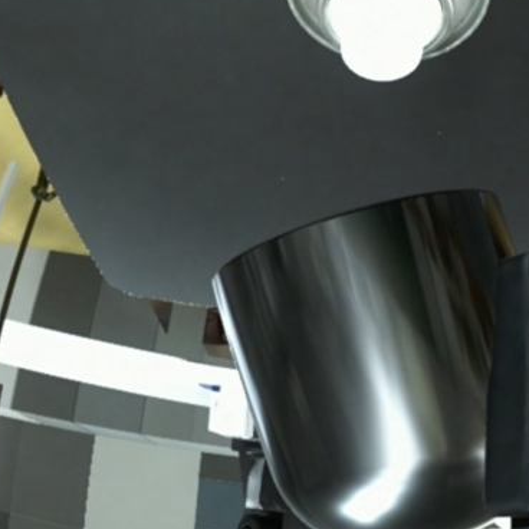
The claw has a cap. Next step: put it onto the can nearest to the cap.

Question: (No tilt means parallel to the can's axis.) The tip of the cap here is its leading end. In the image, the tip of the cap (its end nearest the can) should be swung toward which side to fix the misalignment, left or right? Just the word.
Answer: right
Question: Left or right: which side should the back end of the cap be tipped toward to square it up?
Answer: Left
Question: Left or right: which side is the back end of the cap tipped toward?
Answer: Right
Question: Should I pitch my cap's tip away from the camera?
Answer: Yes.
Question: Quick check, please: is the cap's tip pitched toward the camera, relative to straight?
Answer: Yes
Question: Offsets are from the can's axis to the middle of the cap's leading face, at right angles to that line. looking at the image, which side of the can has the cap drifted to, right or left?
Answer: left
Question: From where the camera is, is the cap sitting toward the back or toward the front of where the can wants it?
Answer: back
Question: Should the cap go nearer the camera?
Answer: Yes
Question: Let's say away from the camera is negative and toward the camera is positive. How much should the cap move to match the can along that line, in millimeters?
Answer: +3.4 mm
